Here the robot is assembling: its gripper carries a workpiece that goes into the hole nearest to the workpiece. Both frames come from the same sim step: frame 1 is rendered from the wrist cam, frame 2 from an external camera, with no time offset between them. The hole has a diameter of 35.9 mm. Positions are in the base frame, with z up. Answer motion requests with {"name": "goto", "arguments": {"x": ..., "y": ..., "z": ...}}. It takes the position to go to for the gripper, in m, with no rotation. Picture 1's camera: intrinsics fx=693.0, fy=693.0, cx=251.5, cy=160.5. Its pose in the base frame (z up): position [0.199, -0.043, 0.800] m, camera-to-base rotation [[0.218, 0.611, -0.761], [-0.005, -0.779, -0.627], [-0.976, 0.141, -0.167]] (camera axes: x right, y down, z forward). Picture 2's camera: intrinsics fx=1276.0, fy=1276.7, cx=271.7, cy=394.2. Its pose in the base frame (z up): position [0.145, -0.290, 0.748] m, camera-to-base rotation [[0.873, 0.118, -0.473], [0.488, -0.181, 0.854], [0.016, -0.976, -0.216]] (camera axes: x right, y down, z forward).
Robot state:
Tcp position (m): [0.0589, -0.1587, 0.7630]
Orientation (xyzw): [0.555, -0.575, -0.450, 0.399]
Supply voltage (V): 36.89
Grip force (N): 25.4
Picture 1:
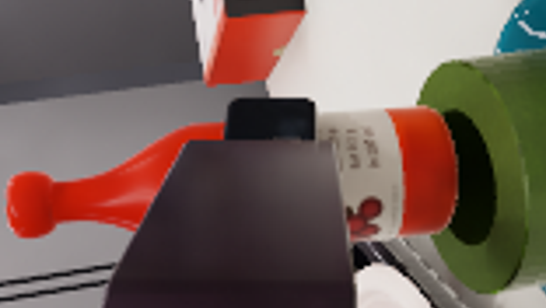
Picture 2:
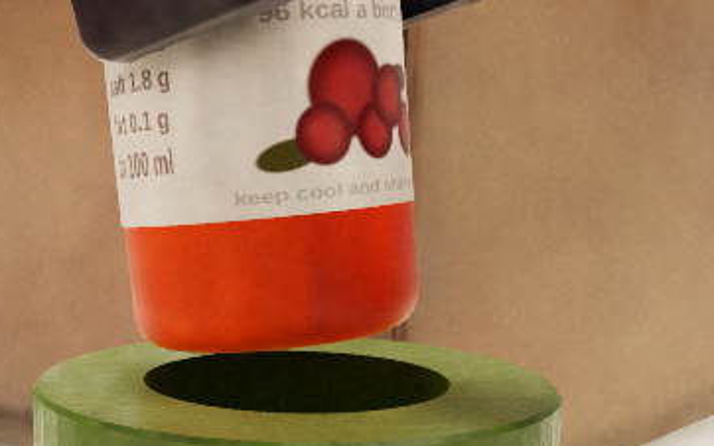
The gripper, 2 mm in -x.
{"name": "goto", "arguments": {"x": 0.0569, "y": -0.1587, "z": 0.7630}}

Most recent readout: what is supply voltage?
36.89 V

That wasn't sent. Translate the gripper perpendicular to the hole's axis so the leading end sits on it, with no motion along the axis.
{"name": "goto", "arguments": {"x": 0.0622, "y": -0.1601, "z": 0.7630}}
